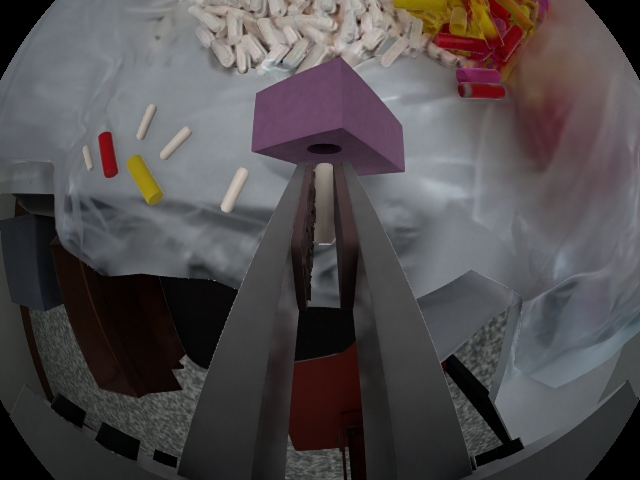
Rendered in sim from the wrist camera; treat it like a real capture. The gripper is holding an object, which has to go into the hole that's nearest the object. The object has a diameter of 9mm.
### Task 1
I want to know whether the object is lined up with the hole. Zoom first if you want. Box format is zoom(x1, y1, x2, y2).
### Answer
zoom(250, 120, 380, 250)
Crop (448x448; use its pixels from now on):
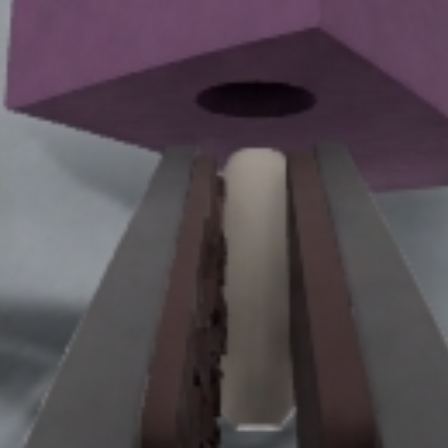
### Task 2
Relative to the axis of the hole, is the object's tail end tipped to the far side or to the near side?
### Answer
Near side
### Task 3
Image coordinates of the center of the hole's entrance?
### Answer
(255, 100)
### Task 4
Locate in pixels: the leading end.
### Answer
(257, 156)
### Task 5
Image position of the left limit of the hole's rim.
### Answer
(194, 101)
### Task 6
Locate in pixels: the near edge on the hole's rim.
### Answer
(255, 80)
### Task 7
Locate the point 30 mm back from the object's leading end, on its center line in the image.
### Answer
(257, 403)
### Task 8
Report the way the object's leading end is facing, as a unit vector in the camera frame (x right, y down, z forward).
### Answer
[0.01, -0.99, 0.15]
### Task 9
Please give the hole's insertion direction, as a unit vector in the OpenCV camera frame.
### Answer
[0.01, -1.00, -0.05]
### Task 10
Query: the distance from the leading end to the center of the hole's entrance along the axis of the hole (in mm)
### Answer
7.0 mm
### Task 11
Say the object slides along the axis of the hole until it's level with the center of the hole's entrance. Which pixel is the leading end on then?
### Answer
(258, 101)
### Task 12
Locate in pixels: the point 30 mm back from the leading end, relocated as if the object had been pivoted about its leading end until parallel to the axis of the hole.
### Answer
(256, 406)
